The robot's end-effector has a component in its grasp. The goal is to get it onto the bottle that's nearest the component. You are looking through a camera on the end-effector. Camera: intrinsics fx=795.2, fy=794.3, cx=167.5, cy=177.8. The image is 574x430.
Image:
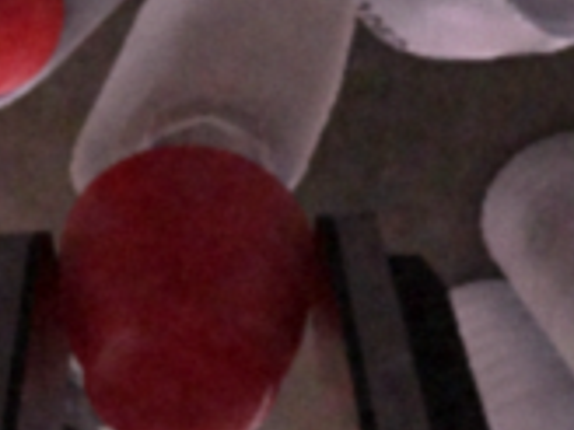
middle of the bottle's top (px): (202, 187)
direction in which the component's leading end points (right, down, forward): [0.05, -0.37, 0.93]
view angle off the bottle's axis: 22°
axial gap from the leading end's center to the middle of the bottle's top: 40 mm
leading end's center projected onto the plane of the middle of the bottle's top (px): (194, 161)

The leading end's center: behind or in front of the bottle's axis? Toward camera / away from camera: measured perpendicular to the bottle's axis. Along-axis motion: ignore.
in front

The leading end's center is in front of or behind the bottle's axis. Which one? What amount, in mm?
5 mm in front

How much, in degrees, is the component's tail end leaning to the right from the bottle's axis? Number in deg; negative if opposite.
0

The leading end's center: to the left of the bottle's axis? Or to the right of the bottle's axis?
left
